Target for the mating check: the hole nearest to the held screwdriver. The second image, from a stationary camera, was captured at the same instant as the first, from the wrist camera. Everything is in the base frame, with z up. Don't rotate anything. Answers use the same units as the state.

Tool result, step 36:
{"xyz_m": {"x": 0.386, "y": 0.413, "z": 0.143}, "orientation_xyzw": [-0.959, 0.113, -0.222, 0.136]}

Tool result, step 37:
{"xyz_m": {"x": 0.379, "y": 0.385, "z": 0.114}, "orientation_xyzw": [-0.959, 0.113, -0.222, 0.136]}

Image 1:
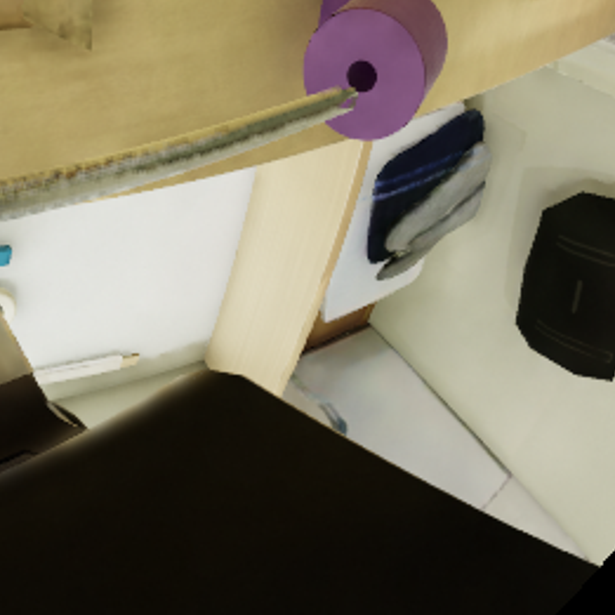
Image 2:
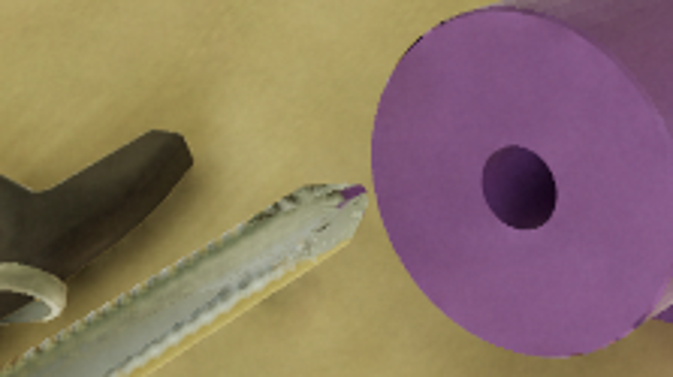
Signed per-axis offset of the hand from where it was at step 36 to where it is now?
{"x": -0.007, "y": -0.028, "z": -0.029}

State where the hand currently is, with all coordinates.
{"x": 0.379, "y": 0.385, "z": 0.114}

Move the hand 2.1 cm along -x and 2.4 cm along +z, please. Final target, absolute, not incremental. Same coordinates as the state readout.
{"x": 0.358, "y": 0.385, "z": 0.138}
